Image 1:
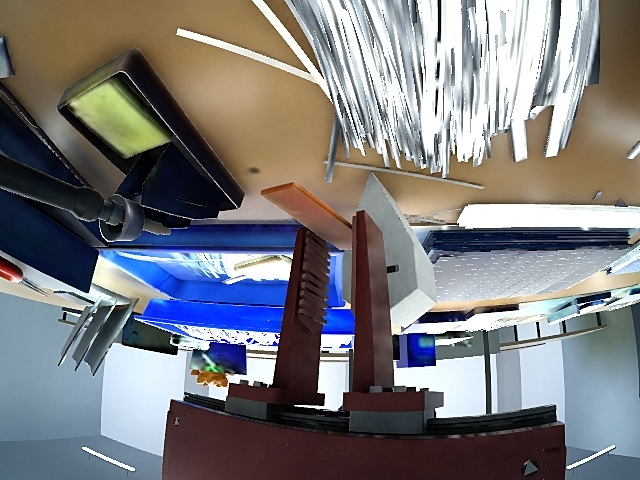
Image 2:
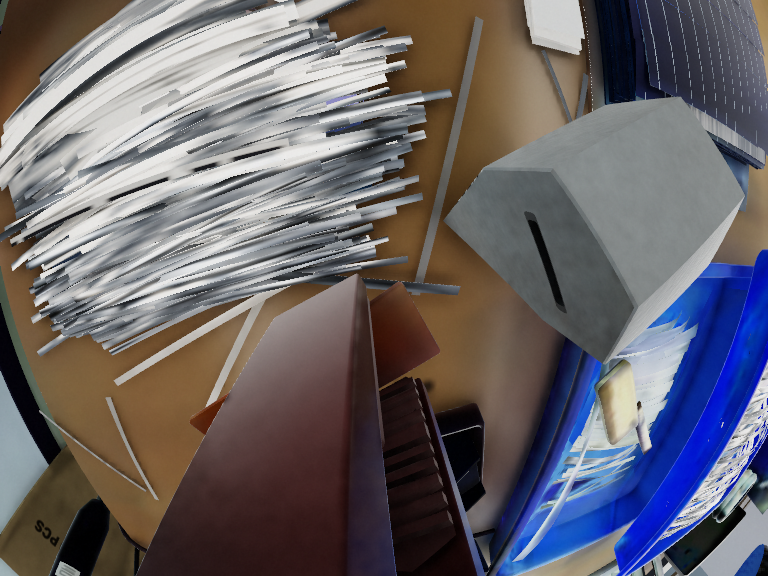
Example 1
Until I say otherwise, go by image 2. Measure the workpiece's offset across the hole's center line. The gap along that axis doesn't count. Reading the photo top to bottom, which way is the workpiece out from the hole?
Toward the top
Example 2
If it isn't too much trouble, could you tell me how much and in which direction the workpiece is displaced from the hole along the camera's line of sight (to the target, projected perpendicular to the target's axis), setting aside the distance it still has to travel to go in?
2 mm away from the camera
